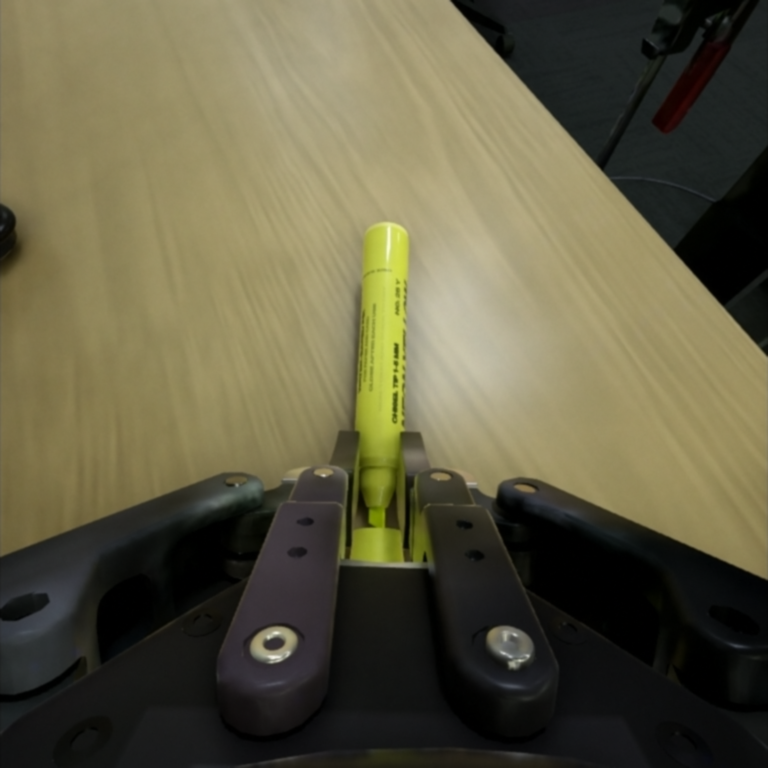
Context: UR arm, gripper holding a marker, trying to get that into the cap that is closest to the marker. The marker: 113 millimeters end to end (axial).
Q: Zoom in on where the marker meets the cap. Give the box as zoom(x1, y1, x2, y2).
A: zoom(320, 430, 440, 550)
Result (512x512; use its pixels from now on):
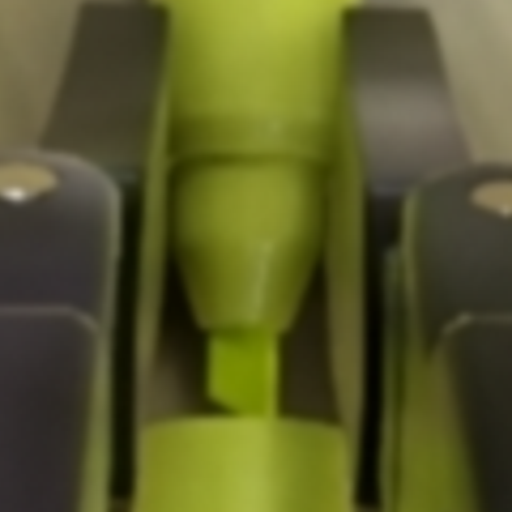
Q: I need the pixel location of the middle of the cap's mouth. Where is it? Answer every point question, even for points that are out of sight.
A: [243, 434]
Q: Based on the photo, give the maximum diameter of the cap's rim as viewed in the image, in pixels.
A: 180
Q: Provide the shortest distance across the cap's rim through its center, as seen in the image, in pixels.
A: 29
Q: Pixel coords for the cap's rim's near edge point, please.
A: [243, 419]
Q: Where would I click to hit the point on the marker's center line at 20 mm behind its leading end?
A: [261, 162]
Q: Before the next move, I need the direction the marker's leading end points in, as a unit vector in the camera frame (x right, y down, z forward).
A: [-0.03, 0.94, -0.33]
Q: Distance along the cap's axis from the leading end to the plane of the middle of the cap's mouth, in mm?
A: 1 mm
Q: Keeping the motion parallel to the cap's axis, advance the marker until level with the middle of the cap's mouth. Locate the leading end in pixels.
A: [252, 443]
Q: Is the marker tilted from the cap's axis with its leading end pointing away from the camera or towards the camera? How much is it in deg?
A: 7.2° away
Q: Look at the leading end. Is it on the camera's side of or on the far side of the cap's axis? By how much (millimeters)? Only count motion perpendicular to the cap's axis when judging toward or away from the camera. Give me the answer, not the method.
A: 4 mm to the far side
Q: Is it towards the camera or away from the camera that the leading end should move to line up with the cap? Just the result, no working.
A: towards
